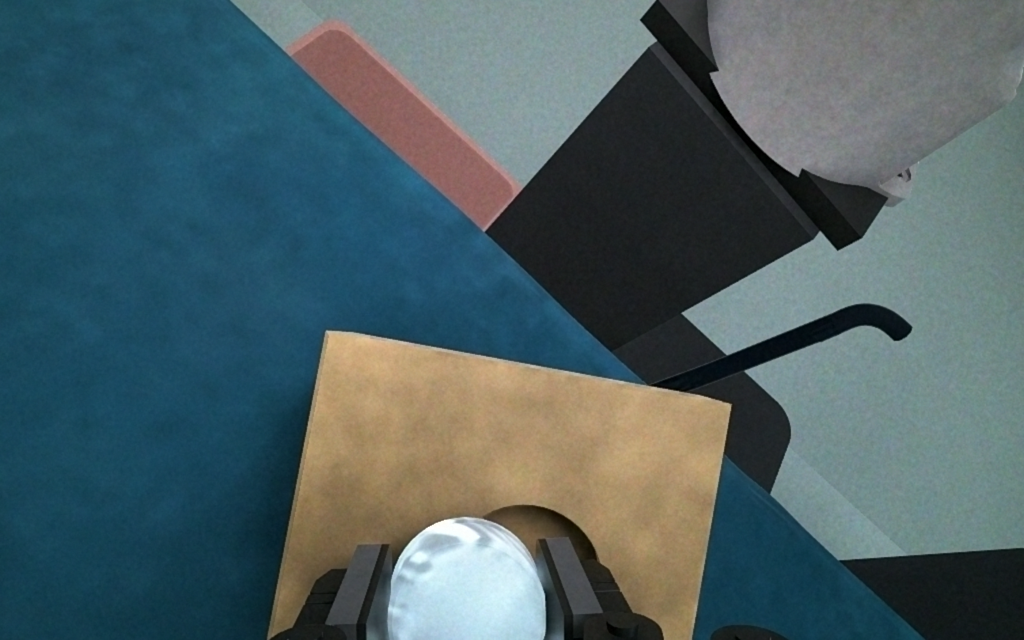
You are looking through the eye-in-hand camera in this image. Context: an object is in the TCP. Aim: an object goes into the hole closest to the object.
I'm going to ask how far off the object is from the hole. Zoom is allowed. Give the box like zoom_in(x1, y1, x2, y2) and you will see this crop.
zoom_in(220, 180, 680, 640)
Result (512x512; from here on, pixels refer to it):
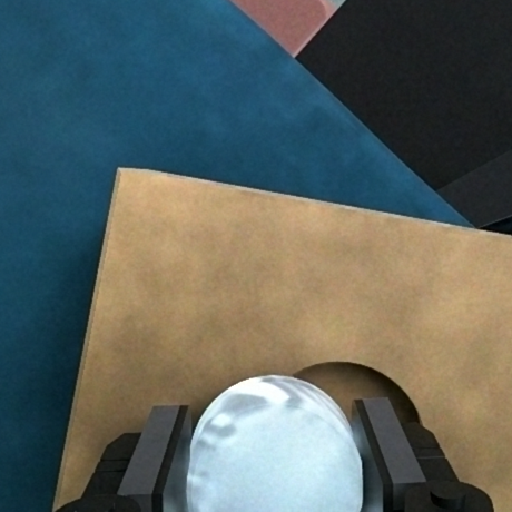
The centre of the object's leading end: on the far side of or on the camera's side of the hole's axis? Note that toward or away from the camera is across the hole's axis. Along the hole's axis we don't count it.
Camera's side
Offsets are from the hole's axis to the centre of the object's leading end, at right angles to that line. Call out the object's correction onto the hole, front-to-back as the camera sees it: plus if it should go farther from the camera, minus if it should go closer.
+3 mm
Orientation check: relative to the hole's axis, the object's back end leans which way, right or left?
Right
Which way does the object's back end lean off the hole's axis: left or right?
Right
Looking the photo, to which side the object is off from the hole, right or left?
Left
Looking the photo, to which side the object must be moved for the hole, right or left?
Right
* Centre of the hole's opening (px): (338, 449)
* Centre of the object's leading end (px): (273, 457)
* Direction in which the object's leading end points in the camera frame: [-0.06, 0.04, 1.00]
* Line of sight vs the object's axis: 19 deg
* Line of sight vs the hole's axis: 19 deg
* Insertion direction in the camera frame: [0.00, 0.03, 1.00]
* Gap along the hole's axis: 15 mm
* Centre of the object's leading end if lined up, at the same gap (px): (340, 475)
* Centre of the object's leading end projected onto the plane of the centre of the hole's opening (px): (277, 432)
